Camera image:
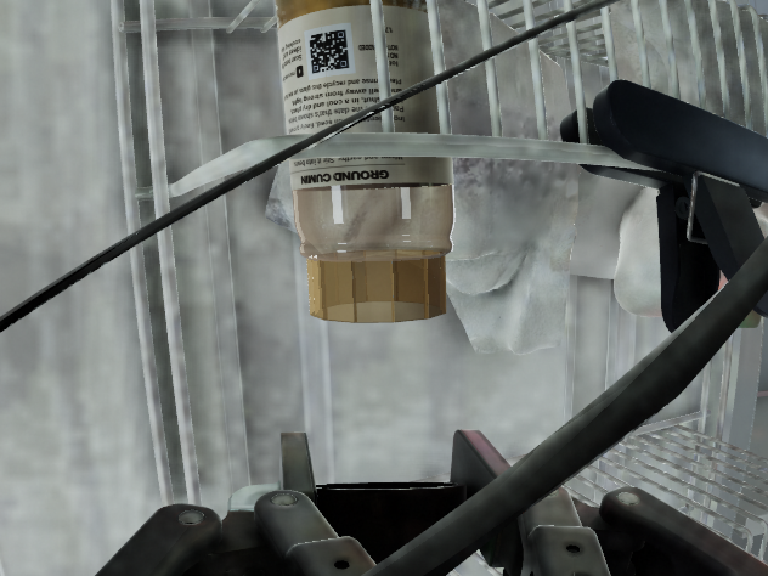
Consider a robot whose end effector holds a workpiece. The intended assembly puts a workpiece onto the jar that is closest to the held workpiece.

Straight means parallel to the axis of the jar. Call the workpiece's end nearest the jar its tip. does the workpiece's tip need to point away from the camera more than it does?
no
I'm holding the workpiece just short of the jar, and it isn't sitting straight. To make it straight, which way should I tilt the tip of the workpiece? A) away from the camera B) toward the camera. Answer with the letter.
B
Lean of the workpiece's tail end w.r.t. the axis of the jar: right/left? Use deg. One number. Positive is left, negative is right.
-0.1
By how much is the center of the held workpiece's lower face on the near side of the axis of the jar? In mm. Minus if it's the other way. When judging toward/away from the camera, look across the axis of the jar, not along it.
22.2
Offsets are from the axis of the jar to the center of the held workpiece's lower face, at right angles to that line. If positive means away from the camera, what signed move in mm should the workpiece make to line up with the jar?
+22.2 mm
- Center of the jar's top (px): (379, 311)
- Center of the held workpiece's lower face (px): (383, 485)
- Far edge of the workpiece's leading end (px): (383, 482)
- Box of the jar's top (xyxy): [311, 301, 446, 323]
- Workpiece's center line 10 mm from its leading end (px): (383, 522)
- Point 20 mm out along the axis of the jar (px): (381, 379)
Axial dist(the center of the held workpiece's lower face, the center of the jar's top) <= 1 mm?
No
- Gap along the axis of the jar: 43.0 mm
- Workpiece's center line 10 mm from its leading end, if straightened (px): (383, 518)
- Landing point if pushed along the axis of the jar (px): (380, 325)
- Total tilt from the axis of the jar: 22.4°
